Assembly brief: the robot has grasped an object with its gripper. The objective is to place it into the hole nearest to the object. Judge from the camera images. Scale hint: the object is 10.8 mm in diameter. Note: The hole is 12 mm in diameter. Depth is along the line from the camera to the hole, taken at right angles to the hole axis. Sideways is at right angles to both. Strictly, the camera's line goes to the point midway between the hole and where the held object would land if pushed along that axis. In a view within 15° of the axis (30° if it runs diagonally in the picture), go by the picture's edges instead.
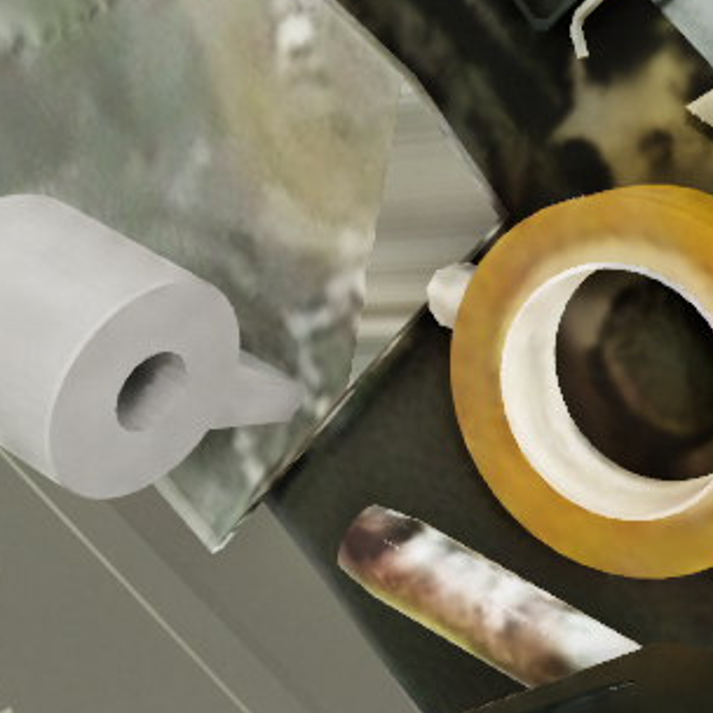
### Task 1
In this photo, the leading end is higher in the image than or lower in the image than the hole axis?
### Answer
lower
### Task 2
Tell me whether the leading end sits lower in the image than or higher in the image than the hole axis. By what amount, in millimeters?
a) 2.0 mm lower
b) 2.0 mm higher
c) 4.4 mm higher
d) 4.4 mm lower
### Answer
a
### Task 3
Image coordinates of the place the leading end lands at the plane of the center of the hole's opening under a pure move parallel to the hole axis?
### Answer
(159, 413)
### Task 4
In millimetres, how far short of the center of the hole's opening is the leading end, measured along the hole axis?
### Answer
34.9 mm
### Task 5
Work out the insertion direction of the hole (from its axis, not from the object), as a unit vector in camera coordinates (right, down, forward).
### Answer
[-0.84, -0.44, 0.31]
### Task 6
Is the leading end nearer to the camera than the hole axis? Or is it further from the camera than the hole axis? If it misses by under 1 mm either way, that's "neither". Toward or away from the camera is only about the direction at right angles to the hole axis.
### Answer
further
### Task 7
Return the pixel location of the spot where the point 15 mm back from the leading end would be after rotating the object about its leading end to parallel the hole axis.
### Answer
(457, 595)
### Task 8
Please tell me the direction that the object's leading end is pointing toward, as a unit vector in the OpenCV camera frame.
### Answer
[-0.85, -0.42, 0.31]
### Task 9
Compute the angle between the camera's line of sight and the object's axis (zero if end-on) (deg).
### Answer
66
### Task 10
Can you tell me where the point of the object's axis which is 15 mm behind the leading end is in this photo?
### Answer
(458, 593)
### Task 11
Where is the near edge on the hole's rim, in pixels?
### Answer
(127, 376)
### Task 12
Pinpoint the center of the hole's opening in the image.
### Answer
(152, 392)
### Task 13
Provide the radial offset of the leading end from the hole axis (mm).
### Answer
4.5
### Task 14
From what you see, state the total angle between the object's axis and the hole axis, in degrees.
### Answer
1
